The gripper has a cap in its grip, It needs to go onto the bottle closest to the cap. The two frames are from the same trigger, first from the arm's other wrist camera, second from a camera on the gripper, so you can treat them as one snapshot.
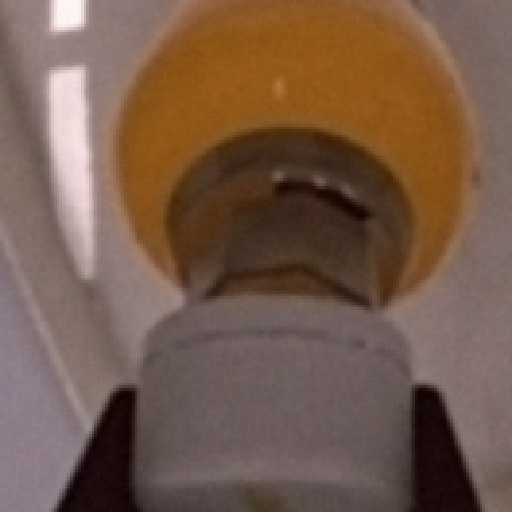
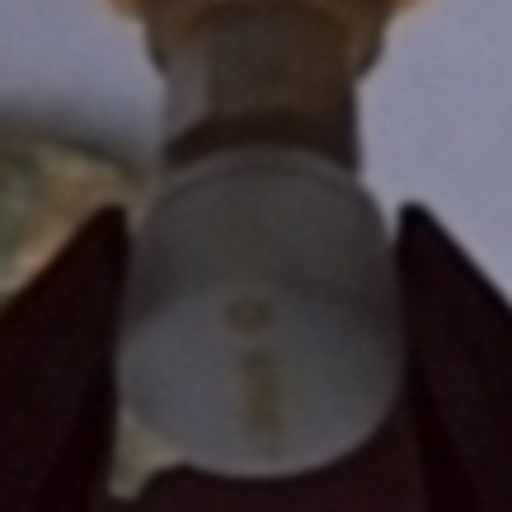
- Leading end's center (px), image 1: (276, 356)
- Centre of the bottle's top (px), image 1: (282, 343)
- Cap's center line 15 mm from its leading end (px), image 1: (273, 479)
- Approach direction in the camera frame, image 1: [0.05, -0.43, 0.90]
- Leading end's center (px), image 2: (263, 248)
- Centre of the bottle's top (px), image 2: (264, 160)
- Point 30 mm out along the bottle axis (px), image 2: (260, 427)
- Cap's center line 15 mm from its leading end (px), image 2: (261, 350)
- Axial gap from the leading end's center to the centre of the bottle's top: 8.8 mm
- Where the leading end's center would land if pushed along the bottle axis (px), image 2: (264, 182)
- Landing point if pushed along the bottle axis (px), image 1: (280, 308)
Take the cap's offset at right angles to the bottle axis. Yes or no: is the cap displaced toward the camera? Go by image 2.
No
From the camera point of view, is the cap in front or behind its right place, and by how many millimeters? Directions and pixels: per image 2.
Behind, 5.7 mm
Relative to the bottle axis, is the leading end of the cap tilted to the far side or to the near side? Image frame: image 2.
Far side
